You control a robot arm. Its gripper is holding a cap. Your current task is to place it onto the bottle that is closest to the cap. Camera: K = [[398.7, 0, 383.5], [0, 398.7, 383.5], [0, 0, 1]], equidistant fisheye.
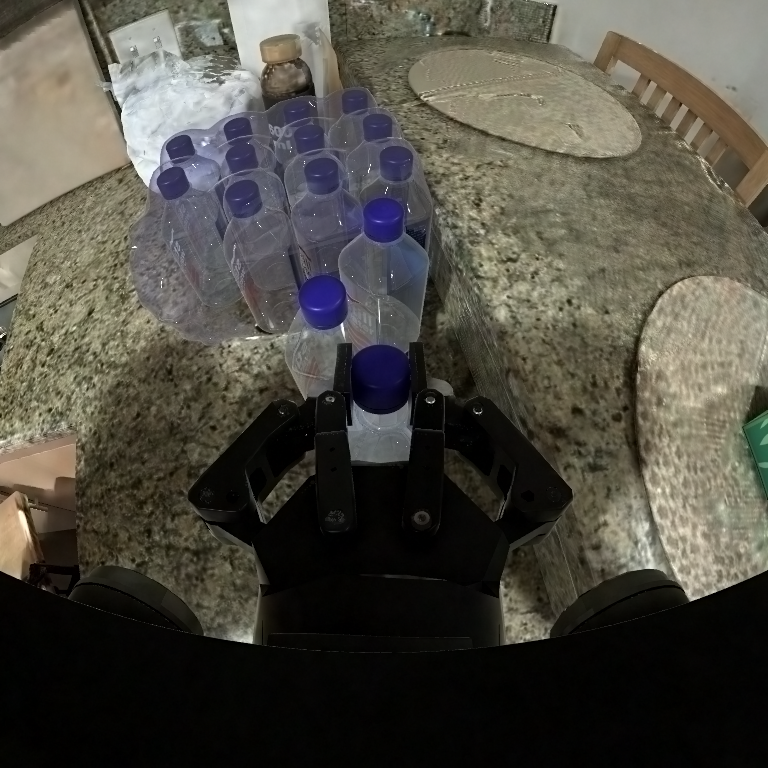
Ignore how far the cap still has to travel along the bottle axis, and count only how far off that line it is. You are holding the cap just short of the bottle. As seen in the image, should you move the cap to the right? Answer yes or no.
Yes
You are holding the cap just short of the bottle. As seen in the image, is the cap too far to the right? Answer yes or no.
No
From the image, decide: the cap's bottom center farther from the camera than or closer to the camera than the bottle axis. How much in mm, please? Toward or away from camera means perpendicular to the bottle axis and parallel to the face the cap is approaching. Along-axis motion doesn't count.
Closer, 0.6 mm
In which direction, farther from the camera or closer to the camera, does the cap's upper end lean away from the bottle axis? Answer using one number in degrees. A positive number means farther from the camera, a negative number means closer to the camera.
+15.9
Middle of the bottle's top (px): [384, 394]
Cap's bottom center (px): [381, 391]
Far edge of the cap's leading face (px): [380, 369]
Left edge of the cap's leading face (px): [351, 391]
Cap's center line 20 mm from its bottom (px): [380, 363]
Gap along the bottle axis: 6.2 mm
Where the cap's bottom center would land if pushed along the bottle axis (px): [381, 395]
